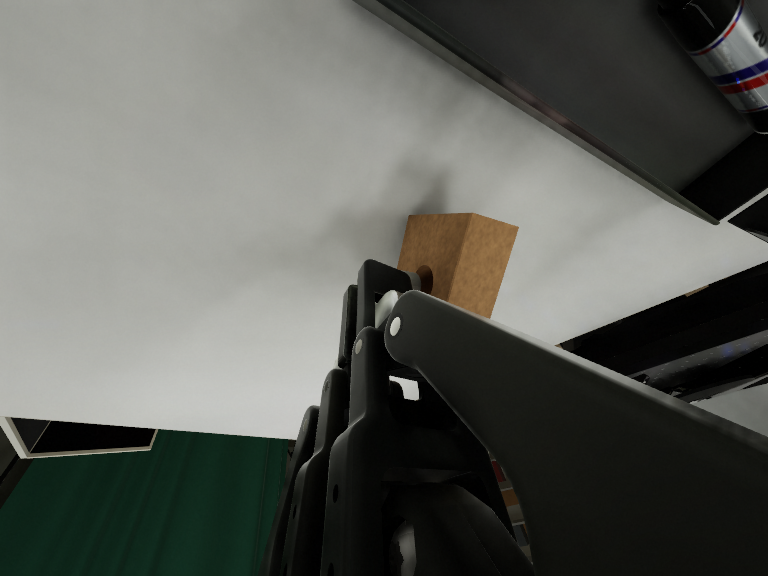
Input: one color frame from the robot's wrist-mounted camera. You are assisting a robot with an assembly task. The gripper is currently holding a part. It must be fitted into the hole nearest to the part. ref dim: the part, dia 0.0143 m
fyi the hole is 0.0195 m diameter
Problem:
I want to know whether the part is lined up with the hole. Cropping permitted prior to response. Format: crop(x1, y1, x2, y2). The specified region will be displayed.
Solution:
crop(360, 230, 460, 330)
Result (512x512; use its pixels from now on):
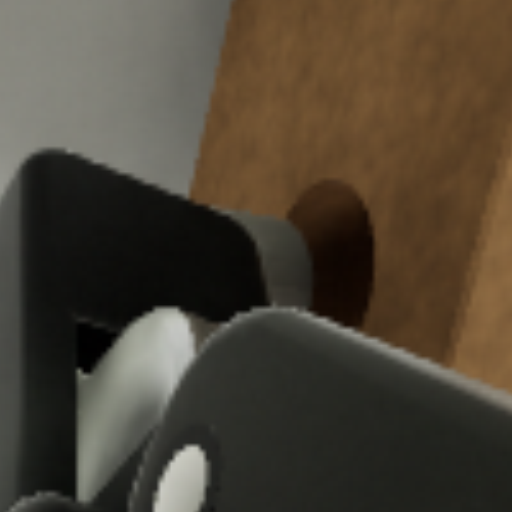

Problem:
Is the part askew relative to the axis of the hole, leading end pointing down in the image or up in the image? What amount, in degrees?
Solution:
0°

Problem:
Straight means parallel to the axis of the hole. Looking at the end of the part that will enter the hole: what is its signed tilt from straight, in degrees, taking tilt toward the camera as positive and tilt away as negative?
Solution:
-13°

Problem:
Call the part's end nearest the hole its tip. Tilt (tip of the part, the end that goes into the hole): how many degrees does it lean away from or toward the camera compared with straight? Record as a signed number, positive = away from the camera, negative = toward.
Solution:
13°

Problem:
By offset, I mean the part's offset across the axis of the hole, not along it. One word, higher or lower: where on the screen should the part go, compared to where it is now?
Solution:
higher

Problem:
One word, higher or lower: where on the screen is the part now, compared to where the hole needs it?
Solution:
lower

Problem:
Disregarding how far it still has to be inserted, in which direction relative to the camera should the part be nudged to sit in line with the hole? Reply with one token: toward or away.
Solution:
toward

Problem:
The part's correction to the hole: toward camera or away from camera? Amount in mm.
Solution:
Toward camera, 3.4 mm.

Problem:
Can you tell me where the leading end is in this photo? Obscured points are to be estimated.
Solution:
(264,288)

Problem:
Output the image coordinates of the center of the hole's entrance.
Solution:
(317,277)

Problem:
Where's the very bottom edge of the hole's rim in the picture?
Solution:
(302,376)

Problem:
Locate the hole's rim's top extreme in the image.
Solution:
(331,178)

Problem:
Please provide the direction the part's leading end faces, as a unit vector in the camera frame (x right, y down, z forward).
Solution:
[0.82, 0.09, 0.57]

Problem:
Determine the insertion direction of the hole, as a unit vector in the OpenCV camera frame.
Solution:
[0.92, 0.12, 0.38]

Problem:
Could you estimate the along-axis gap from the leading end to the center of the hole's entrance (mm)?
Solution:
3.7 mm

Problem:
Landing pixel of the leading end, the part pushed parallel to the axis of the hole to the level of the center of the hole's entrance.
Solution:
(296,292)

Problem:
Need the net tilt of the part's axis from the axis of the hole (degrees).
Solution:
13°
